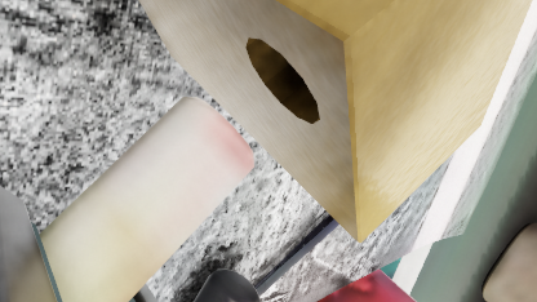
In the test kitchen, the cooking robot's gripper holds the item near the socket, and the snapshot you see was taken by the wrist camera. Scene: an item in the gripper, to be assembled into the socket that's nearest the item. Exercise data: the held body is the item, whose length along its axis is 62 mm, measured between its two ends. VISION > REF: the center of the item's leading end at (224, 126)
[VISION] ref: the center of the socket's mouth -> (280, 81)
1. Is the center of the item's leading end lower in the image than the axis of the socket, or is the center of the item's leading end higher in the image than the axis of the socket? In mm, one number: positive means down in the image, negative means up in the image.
-0.1
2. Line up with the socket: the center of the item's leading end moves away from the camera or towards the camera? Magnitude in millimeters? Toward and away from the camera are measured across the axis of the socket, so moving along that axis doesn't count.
Away, 2.2 mm
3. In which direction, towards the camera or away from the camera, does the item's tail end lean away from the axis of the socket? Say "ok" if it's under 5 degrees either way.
ok
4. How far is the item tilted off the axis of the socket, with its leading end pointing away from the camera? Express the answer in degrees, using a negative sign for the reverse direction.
+0.9
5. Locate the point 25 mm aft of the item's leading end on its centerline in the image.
(71, 281)
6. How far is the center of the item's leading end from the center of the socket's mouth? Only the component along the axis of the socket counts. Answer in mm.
10.4 mm
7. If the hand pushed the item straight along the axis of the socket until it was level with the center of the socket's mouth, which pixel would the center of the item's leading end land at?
(284, 77)
